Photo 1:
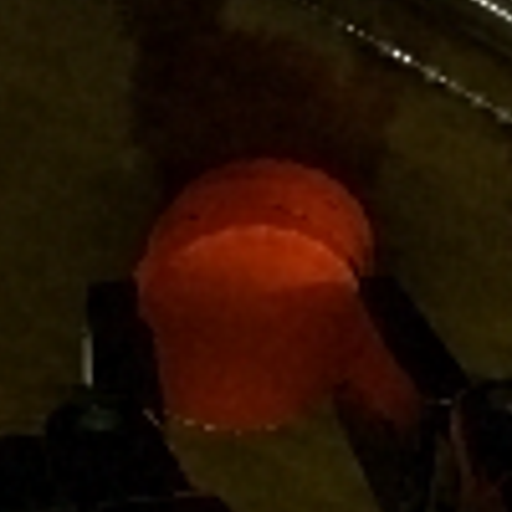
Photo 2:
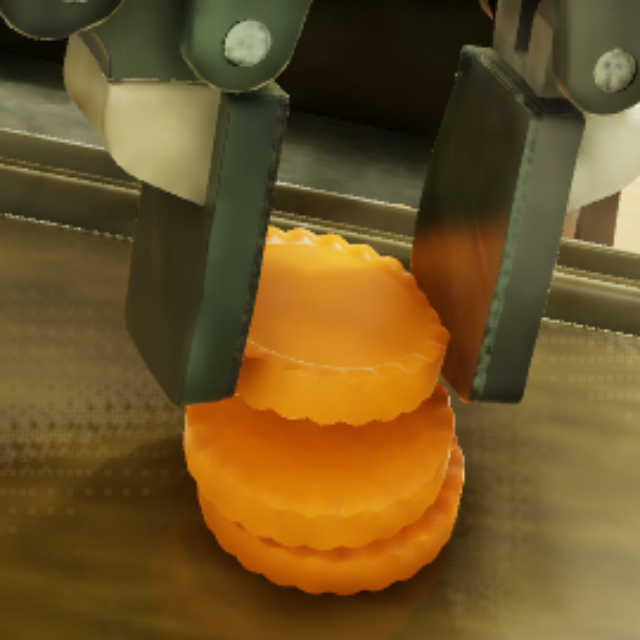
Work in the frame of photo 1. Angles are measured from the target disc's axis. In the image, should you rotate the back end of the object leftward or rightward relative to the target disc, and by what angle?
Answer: Leftward, 11°
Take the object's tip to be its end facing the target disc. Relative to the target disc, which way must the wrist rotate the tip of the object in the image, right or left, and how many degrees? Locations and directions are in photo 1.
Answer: Right, 11 degrees
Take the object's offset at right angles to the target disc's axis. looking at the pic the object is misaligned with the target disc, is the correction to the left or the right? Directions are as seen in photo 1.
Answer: to the right
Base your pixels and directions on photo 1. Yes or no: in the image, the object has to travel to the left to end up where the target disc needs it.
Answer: No
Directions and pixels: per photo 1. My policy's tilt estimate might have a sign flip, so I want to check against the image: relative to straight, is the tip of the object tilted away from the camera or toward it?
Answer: The tip is tilted away from the camera.
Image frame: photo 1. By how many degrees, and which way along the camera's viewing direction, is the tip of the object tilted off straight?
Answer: 11° away from the camera
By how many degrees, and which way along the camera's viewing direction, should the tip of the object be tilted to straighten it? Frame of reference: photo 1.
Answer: 11° toward the camera
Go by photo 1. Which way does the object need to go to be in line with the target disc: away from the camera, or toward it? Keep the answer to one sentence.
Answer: It needs to go away from the camera.
